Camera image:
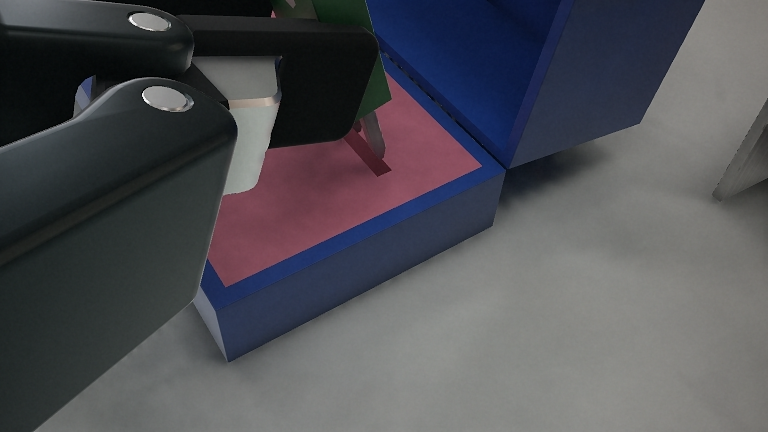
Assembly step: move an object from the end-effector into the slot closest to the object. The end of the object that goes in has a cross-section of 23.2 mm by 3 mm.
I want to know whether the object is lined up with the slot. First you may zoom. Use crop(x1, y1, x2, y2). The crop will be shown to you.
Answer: crop(250, 0, 520, 270)
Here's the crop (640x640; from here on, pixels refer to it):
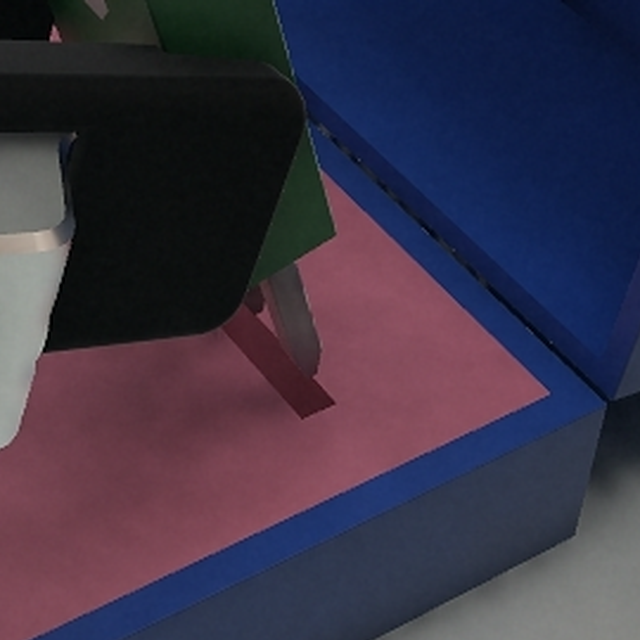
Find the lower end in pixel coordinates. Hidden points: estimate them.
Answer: (256, 310)
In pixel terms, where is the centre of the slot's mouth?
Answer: (250, 334)
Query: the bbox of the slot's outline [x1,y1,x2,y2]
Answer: [175, 259, 327, 414]
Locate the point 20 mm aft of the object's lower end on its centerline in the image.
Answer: (206, 165)
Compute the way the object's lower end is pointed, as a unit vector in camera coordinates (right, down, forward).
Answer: [0.19, 0.53, 0.82]
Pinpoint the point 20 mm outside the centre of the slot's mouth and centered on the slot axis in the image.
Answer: (253, 171)
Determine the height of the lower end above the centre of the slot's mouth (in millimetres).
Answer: 3.2 mm
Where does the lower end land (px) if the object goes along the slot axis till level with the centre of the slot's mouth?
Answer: (256, 334)
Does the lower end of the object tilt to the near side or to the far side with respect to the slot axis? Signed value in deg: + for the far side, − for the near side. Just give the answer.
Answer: 7.8
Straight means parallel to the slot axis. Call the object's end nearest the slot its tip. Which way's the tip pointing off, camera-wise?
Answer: Away from the camera.
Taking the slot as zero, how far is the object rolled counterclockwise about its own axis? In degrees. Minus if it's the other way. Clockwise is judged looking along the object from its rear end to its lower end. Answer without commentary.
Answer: -1.9
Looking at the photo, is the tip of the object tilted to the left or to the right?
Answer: To the right.
